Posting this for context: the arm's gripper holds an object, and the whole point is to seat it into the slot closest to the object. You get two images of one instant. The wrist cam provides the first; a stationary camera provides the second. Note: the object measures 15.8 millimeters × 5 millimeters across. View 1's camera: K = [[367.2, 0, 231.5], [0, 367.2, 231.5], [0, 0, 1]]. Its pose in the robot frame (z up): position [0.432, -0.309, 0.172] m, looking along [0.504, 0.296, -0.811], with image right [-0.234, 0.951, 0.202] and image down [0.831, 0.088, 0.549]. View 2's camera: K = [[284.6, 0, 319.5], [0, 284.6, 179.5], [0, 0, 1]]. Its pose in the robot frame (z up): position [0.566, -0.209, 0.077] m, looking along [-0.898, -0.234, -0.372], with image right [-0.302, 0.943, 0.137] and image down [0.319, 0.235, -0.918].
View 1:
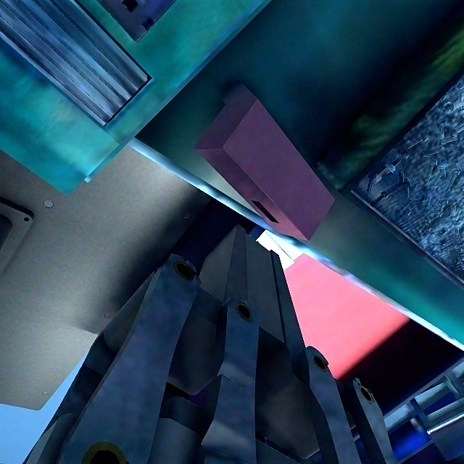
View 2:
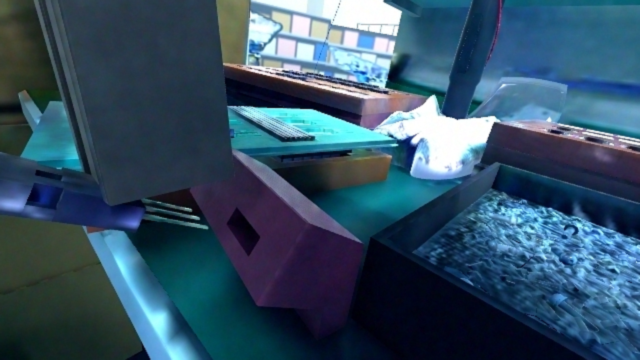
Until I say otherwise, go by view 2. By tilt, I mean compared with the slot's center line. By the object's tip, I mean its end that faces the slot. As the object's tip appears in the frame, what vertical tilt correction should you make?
Tip tilted down

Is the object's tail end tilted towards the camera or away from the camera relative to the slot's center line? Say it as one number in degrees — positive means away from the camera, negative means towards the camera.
0

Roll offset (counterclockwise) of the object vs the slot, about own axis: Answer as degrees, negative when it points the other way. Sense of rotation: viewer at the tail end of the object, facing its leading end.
7

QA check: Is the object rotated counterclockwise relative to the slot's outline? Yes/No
Yes
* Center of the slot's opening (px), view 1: [265, 211]
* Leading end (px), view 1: [250, 234]
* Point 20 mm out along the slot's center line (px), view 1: [241, 247]
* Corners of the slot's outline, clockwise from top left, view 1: [250, 200], [258, 201], [279, 223], [271, 221]
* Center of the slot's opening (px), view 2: [242, 230]
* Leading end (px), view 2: [198, 218]
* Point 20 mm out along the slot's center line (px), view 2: [170, 209]
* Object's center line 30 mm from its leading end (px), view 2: [30, 185]
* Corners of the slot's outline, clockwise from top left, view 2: [236, 207], [260, 237], [248, 256], [226, 223]
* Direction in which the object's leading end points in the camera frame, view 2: [0.64, 0.28, 0.71]
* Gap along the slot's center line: 13.0 mm
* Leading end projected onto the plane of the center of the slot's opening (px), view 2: [242, 230]
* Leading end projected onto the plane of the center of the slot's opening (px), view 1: [265, 212]
